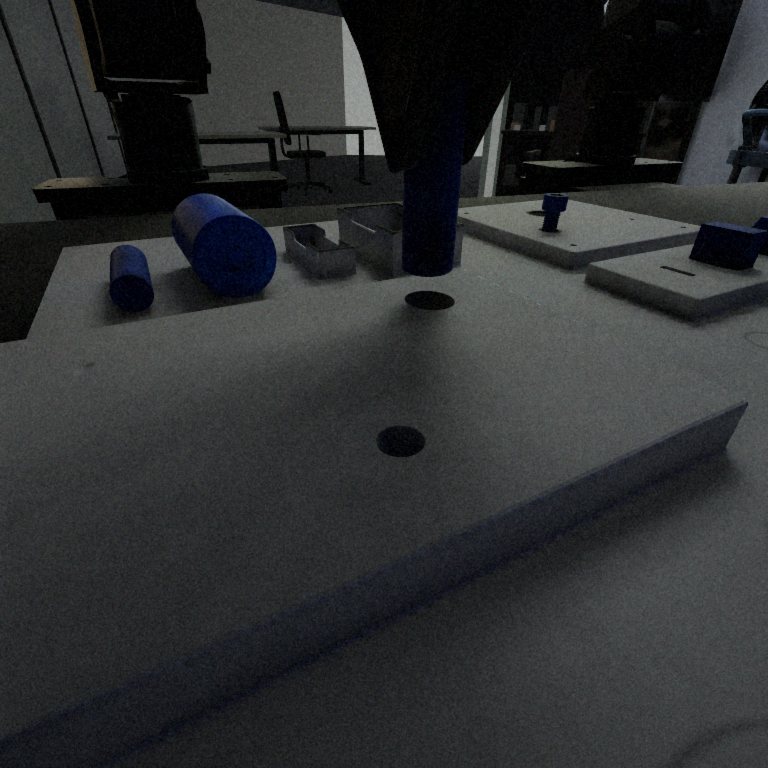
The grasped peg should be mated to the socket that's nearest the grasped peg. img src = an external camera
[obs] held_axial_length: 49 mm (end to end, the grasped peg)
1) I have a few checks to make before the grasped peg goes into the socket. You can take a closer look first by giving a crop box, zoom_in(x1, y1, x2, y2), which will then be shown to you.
zoom_in(230, 60, 540, 370)
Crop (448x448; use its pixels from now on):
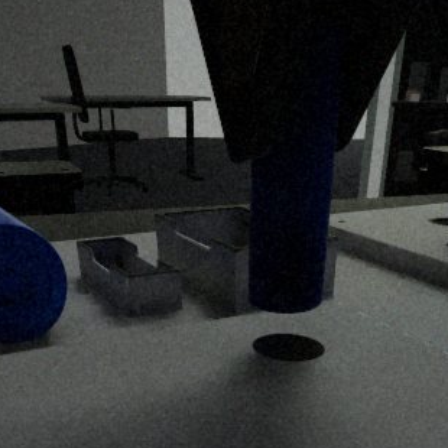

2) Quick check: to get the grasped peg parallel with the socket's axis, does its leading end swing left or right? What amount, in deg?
0.0°
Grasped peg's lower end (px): [284, 302]
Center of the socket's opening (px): [289, 346]
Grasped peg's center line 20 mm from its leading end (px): [290, 203]
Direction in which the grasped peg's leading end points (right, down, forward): [0.00, 0.84, 0.54]
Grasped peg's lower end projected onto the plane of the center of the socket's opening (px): [281, 347]

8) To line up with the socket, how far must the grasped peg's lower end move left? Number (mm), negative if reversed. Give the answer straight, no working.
-1.6

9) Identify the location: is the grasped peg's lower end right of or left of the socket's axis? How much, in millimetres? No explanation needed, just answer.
1.6 mm left

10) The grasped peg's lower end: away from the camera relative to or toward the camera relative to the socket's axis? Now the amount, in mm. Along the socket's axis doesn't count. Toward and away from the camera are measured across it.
0.8 mm toward
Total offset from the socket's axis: 1.8 mm
